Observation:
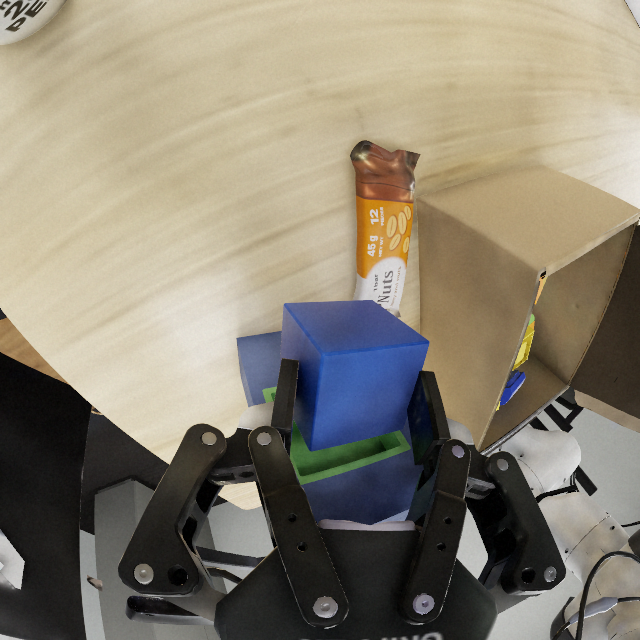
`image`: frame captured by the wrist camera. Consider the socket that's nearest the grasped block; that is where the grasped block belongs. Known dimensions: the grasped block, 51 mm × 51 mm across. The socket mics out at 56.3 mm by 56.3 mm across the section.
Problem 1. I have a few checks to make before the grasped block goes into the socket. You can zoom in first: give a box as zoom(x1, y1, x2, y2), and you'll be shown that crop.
zoom(200, 290, 450, 540)
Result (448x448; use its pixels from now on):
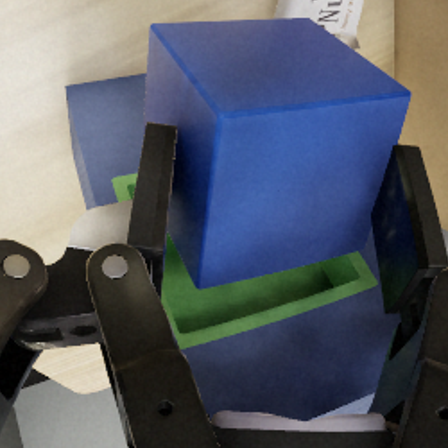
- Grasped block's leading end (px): [247, 213]
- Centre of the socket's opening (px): [238, 232]
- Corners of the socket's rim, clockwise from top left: [126, 184], [282, 151], [361, 278], [179, 335]
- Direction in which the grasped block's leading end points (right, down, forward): [-0.11, 0.91, 0.39]
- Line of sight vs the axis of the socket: 37.3 deg
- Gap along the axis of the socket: 10 mm
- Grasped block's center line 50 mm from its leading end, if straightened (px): [272, 80]
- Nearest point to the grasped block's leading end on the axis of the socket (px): [242, 212]
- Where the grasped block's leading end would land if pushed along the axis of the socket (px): [243, 233]

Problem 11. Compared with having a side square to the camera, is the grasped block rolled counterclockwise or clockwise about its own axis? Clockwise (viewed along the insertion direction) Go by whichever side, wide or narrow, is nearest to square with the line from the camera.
Counterclockwise

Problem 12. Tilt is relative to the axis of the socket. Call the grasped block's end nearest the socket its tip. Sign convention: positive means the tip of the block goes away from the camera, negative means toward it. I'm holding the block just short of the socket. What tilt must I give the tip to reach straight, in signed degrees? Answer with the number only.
12.3

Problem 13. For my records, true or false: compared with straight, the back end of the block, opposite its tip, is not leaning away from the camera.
False
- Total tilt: 12.3 deg
